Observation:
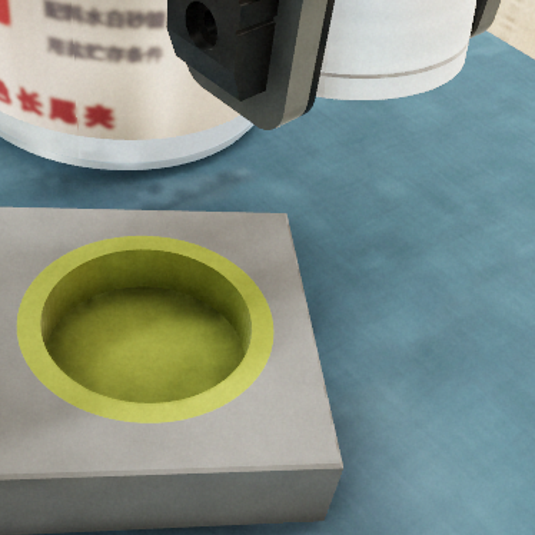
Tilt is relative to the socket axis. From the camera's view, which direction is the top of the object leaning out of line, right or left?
Left

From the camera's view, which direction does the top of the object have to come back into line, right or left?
Right

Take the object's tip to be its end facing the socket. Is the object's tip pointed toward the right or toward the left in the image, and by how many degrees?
Toward the right, 6°

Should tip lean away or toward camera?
away

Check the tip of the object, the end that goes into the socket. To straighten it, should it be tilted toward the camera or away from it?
Away from it

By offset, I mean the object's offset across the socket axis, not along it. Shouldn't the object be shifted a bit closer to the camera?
Yes

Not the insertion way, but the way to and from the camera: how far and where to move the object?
19 mm closer to the camera

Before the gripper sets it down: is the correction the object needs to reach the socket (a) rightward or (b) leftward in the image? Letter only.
b

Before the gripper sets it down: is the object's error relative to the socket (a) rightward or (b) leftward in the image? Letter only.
a
